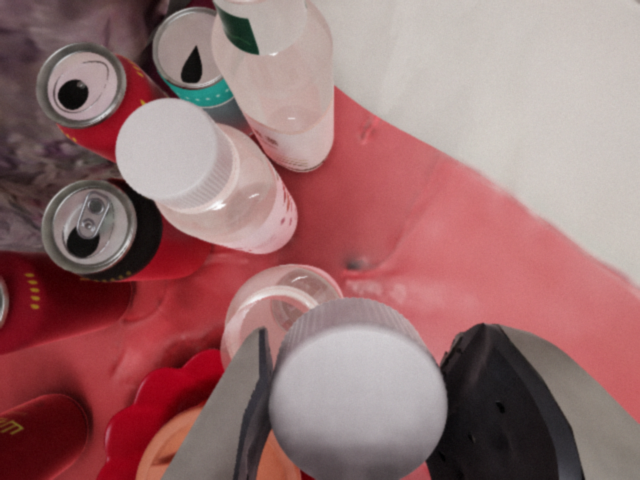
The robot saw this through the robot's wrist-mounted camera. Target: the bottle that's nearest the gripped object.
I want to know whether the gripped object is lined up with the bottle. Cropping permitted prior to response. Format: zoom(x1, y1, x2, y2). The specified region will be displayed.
zoom(180, 120, 540, 480)
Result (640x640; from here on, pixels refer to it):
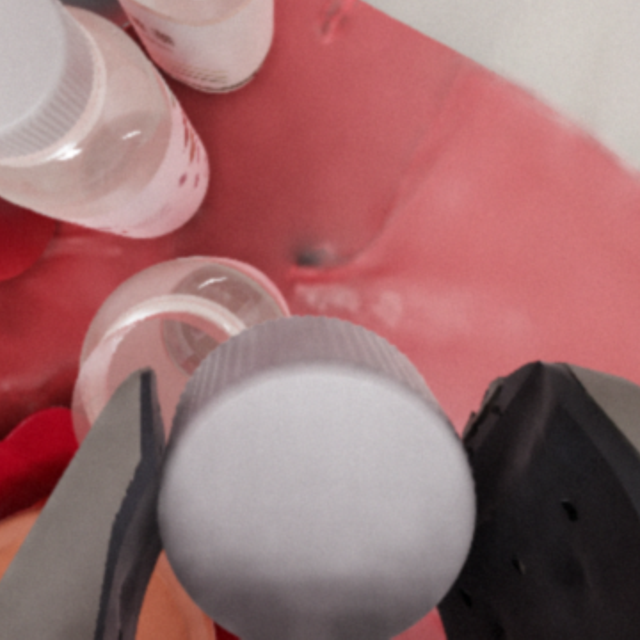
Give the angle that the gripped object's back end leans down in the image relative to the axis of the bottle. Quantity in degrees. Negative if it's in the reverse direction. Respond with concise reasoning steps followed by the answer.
Leading end at (304, 443)
10 mm back along its center line: (311, 482)
If it were straight, that would be at (309, 465)
The difference has a component of 16.7 px down in the image
At about 7.41 px/mm, that's 16.7 / 7.41 = 2.3 mm
Its back end leans asin(2.3 / 10) = 13° that way, so its leading end points up in the image
Answer: 13
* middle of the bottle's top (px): (172, 390)
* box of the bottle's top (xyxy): [85, 300, 260, 482]
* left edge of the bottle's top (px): (84, 389)
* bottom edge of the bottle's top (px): (171, 483)
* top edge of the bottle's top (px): (173, 299)
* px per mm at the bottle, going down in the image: 4.4
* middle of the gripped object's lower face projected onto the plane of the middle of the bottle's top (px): (294, 386)
